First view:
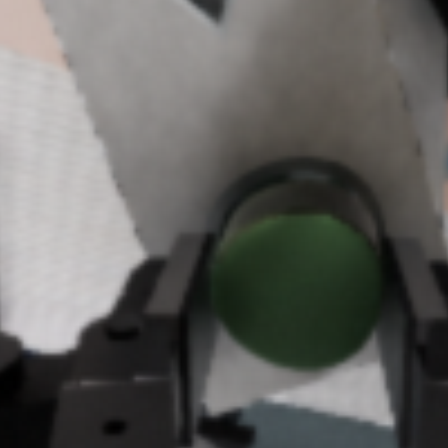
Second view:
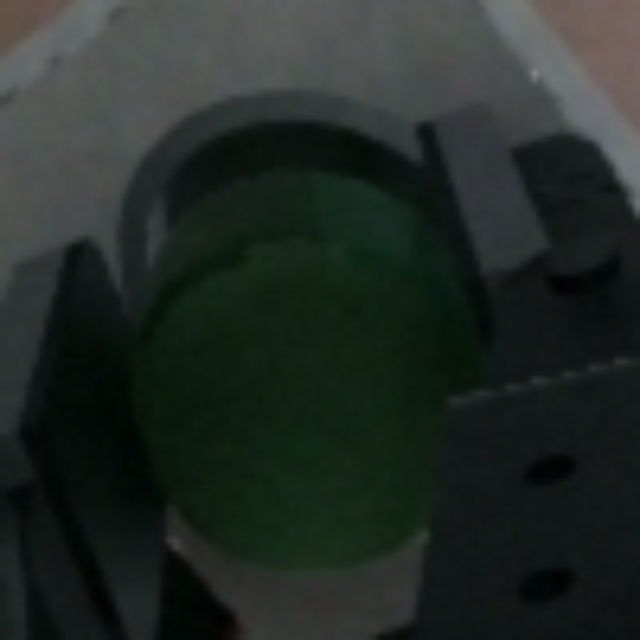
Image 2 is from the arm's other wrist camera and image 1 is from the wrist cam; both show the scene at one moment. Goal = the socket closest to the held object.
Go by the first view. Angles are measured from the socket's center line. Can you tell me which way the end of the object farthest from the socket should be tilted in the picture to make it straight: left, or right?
Right
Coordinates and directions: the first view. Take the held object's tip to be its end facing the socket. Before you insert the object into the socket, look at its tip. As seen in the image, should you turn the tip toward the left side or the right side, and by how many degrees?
The left side, 5.7 degrees
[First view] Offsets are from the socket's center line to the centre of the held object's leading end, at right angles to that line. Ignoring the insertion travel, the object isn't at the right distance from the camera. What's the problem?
It's too close to the camera.
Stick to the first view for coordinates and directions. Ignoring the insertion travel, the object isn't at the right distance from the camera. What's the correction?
Move it farther from the camera.
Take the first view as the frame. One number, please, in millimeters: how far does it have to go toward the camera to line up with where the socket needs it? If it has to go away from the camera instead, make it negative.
-1.6 mm
